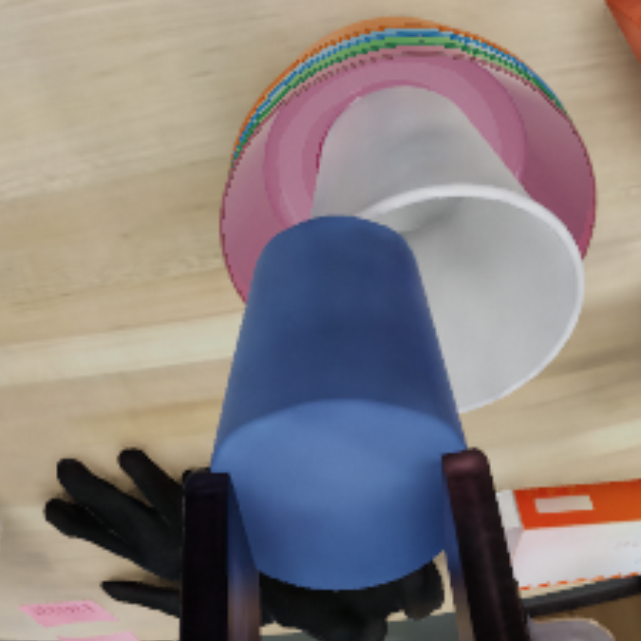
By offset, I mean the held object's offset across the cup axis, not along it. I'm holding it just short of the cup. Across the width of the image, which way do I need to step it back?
To the right.
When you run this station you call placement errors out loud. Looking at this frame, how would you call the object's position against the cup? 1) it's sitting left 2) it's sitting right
1
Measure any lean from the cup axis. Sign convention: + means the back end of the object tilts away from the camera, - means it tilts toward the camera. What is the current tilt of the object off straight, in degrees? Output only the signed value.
-13
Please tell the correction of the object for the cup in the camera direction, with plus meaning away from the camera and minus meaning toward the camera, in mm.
+20.6 mm
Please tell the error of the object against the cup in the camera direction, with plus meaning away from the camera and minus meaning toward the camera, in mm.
-20.6 mm
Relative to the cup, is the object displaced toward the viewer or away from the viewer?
Toward the viewer
